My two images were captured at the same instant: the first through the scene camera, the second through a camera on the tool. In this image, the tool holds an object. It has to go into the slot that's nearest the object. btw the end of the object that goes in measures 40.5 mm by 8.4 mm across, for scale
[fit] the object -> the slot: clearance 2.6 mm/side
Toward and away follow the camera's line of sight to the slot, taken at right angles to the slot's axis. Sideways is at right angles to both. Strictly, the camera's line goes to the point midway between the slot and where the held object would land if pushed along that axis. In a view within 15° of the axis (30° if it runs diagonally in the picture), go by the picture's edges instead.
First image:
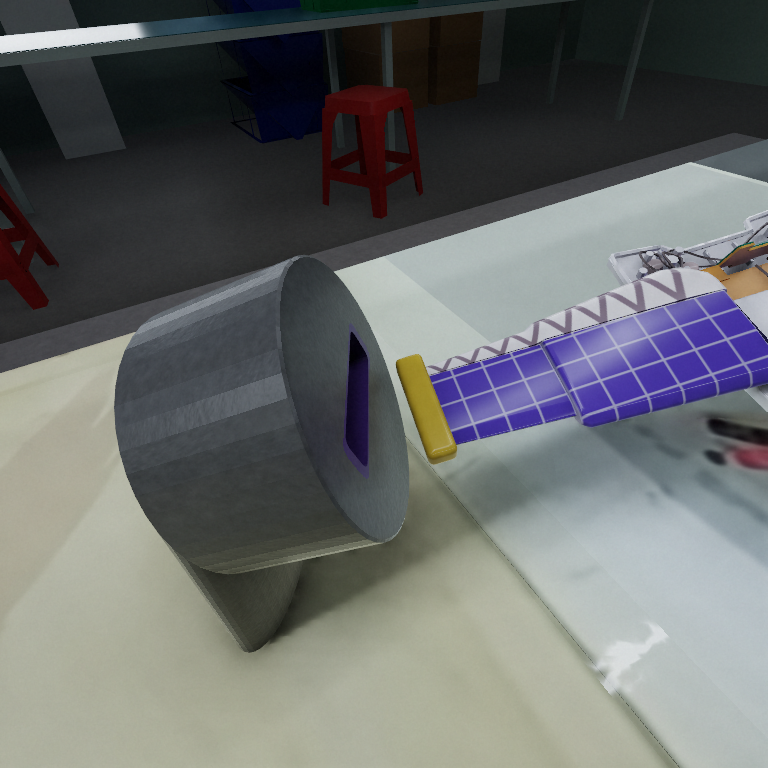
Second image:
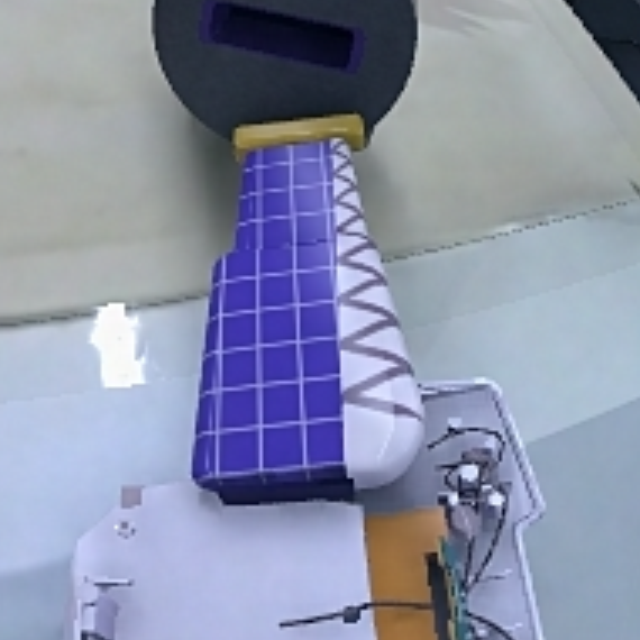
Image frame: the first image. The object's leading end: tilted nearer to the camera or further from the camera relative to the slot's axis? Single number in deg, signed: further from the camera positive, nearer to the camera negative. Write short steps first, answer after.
If it were straight, the object would be seen about 76° from end-on
It's seen about 94° from end-on
Its rear end leans 94 - 76 = 18° further from the camera, so its leading end points nearer to the camera
Answer: -18

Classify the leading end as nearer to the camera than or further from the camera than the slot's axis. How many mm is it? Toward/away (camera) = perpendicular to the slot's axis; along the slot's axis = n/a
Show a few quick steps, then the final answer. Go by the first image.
The first image: leading end at (411, 411), slot at (358, 393)
The second image: leading end at (298, 127), slot at (280, 35)
Let g be the gap along the axis, d the offset away from the first image's camera, and s the offset downward in the first image
s ≈ 10.1 mm
In the first image it looks 15.7 mm out along the axis: 0.95 g + 0.33 d - 0.01 s = 15.7
In the second image it looks 18.2 mm across the axis (right is positive): 0.86 d - 0.5 s = 18.2
Solving: g = 7.2 mm, d = 27.0 mm
Answer: 27.0 mm further

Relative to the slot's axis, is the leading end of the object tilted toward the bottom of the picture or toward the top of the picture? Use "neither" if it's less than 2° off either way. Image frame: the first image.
neither

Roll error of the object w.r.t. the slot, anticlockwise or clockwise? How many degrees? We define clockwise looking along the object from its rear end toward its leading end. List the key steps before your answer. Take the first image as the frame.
Across its leading end, its midline runs from (394, 364) to (429, 463)
Matched to the slot, that would run from (396, 373) to (428, 455)
So it's rolled about 15° anticlockwise
Answer: 15° anticlockwise

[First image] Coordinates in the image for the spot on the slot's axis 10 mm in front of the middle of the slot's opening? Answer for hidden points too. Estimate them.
(389, 383)

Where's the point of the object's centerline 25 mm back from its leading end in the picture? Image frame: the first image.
(479, 389)

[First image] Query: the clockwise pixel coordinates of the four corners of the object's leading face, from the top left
(393, 358), (429, 458), (430, 467), (396, 370)

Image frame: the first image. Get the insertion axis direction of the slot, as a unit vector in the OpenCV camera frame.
[-0.92, 0.29, 0.27]

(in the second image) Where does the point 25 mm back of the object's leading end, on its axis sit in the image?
(301, 183)

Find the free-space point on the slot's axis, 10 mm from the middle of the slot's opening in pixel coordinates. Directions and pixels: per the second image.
(275, 46)

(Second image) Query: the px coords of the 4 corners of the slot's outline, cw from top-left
(213, 0), (356, 31), (347, 70), (208, 40)

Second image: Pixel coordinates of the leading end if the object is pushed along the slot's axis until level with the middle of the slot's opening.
(301, 118)

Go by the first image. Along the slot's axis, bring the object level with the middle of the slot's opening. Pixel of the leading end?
(391, 416)

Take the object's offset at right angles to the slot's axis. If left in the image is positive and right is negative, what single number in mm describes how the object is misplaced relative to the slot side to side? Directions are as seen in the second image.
-16.1 mm

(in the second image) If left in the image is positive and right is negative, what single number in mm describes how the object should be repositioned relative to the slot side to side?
+16.1 mm

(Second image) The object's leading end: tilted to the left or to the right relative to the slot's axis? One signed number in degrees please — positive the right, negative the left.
-15
